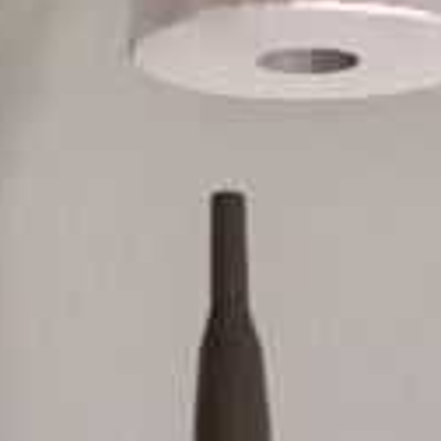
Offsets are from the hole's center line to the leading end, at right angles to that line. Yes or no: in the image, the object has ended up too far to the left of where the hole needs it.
Yes
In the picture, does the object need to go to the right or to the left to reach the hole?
It needs to go to the right.
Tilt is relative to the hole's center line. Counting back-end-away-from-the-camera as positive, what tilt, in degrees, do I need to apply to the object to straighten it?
19 degrees
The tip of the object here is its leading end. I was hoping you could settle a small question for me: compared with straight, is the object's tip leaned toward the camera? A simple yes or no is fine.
No
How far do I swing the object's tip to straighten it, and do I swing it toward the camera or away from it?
19°, toward the camera
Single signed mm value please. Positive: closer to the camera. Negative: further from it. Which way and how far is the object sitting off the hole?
-7.8
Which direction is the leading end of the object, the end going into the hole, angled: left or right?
left
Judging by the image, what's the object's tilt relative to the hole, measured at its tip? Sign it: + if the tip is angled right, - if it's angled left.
-2°
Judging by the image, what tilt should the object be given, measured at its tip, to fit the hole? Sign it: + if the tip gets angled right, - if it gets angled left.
2°
